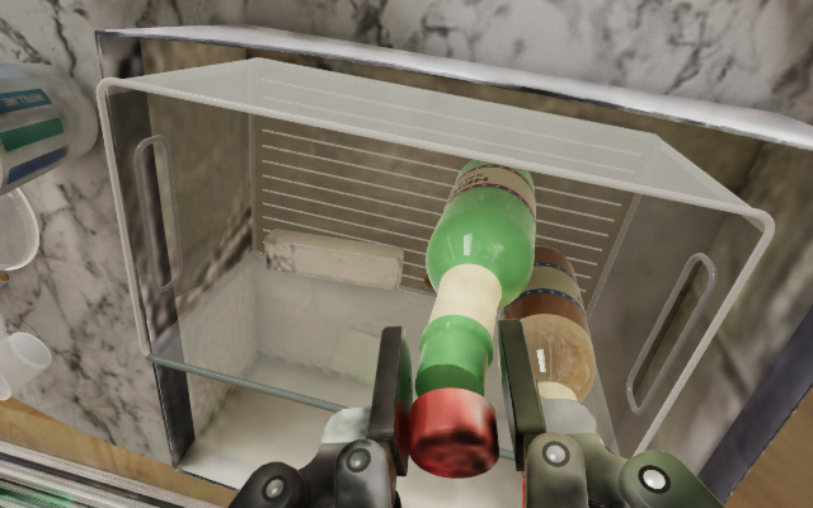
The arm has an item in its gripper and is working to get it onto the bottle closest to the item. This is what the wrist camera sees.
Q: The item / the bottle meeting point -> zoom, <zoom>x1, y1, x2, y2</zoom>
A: <zoom>350, 310, 530, 490</zoom>
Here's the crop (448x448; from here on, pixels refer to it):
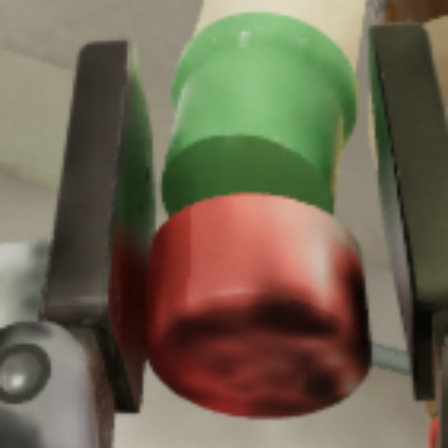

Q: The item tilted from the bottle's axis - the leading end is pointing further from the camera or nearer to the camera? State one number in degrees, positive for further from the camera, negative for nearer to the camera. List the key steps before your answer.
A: If it were straight, the item would be seen about 47° from end-on
It's seen about 56° from end-on
Its back end leans 56 - 47 = 9° further from the camera, so its leading end points nearer to the camera
Final answer: -9
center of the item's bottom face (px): [255, 259]
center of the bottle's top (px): [245, 201]
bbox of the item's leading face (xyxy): [150, 193, 363, 319]
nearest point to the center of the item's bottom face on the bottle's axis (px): [236, 254]
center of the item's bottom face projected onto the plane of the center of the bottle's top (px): [263, 206]
